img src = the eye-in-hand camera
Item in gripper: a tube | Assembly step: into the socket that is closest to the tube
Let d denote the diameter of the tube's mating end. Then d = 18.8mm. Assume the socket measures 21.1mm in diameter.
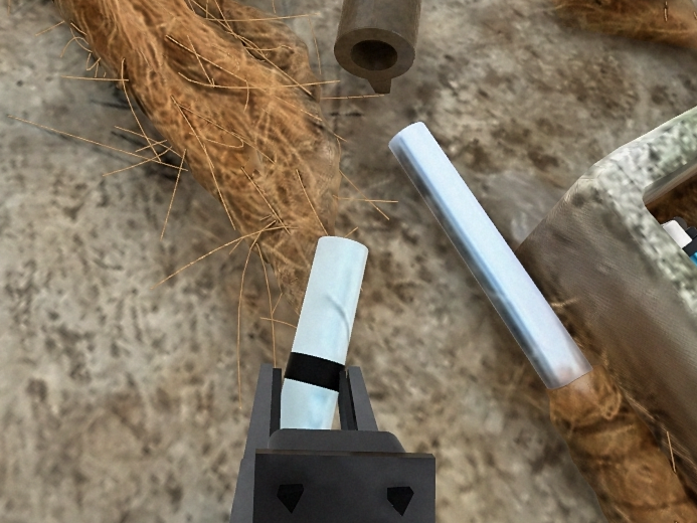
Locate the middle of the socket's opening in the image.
(373, 55)

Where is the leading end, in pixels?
(343, 244)

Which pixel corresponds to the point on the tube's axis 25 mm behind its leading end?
(328, 310)

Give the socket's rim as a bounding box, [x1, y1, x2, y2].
[350, 39, 397, 70]

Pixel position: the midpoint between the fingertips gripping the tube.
(309, 383)

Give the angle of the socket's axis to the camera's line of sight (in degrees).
51 deg

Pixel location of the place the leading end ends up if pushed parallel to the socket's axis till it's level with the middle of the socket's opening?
(374, 50)

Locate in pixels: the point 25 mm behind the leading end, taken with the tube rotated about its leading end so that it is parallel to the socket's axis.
(332, 310)

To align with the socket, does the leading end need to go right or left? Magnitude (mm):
0 mm

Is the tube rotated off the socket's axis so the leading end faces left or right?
Right

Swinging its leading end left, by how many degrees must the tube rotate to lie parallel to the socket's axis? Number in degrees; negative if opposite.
3

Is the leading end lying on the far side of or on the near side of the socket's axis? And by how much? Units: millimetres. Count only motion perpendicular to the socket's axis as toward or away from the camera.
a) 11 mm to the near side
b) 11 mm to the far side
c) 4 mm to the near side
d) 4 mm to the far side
c

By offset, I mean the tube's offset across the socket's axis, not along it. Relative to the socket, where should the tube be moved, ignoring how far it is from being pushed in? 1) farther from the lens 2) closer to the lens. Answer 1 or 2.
1

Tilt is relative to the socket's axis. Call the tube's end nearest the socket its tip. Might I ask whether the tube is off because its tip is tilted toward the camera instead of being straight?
Yes

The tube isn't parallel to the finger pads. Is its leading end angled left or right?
Right
